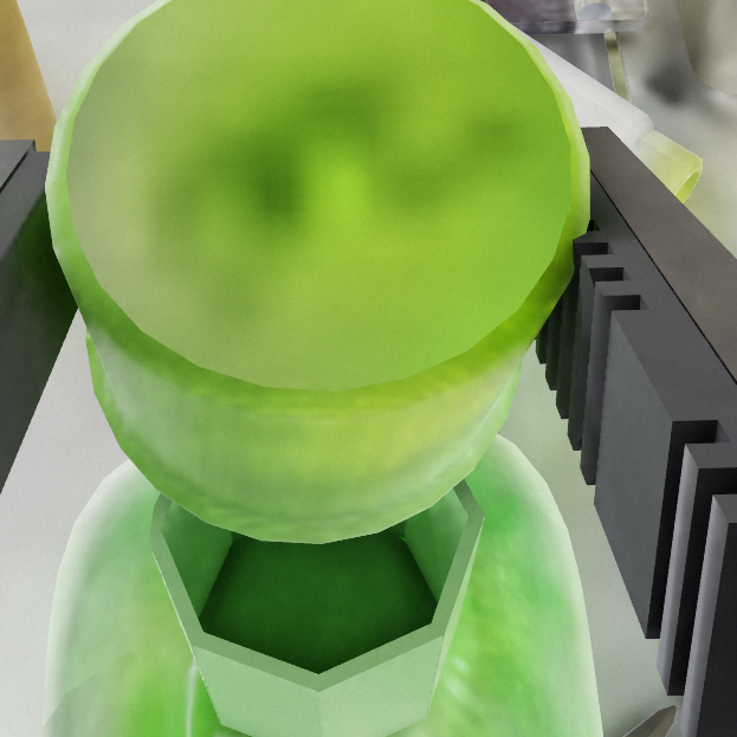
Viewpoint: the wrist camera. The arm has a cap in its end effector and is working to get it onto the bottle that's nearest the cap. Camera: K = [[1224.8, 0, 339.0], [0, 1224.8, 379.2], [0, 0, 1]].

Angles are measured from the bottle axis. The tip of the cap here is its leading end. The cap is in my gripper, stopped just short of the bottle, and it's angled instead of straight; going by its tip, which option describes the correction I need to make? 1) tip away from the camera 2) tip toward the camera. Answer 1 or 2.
2

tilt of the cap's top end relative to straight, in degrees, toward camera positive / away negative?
+9°
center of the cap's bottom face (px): [305, 337]
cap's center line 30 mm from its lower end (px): [292, 159]
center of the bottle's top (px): [314, 520]
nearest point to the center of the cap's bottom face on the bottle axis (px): [312, 463]
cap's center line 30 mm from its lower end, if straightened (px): [293, 101]
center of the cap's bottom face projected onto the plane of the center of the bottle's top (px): [308, 402]
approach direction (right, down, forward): [0.00, 0.48, 0.88]

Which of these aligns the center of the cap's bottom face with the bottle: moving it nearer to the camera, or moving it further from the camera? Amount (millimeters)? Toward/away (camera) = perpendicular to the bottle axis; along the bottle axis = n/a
nearer, 12.1 mm

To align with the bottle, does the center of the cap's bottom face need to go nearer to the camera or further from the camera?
nearer
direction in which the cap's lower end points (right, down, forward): [0.00, 0.35, 0.94]
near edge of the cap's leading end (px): [315, 548]
